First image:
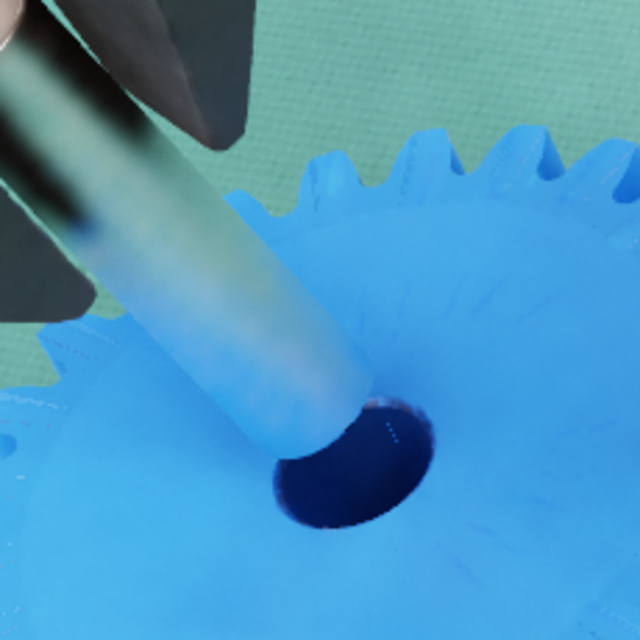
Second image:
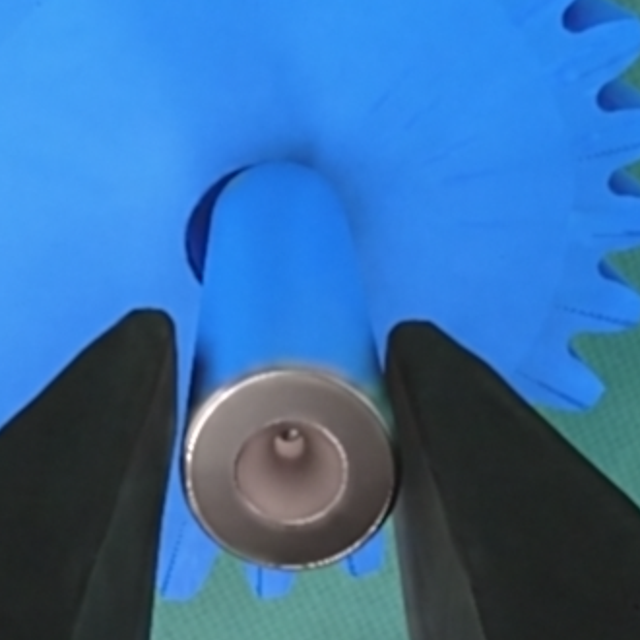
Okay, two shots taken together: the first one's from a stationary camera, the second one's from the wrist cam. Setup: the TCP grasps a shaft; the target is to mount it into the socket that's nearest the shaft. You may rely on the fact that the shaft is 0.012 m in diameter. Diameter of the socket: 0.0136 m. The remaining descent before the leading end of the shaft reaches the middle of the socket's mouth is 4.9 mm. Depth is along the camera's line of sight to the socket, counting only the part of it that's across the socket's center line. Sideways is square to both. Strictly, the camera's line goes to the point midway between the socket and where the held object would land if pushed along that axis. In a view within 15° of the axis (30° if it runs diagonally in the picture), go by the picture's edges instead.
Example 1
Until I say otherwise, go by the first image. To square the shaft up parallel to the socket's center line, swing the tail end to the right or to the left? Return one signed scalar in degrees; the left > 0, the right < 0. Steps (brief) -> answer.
Leading end at (316, 404)
30 mm back along its center line: (110, 185)
If it were straight, that would be at (187, 157)
The difference has a component of 82.0 px to the left
At about 12.46 px/mm, that's 82.0 / 12.46 = 6.6 mm
Its tail end leans asin(6.6 / 30) = 13° that way, so its leading end points to the right
=> -13
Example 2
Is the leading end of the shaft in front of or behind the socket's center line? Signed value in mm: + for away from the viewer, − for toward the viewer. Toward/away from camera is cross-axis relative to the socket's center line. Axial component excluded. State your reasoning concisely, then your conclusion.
The first image: leading end at (316, 404), socket at (354, 462)
The second image: leading end at (278, 226), socket at (262, 237)
Let g be the gap along the axis, d the offset away from the first image's camera, and s the offset to the right in the first image
s ≈ -0.6 mm
In the first image it looks 5.8 mm out along the axis: 0.74 g + 0.67 d = 5.8
In the second image it looks -0.3 mm out along the axis: 0.44 g - 0.67 d + 0.59 s = -0.3
Solving: g = 5.0 mm, d = 3.2 mm
=> 3.2
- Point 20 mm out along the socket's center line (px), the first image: (271, 302)
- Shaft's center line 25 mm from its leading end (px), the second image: (283, 318)
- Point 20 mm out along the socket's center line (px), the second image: (309, 339)
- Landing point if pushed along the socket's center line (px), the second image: (268, 205)
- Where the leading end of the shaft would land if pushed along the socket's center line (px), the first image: (336, 443)
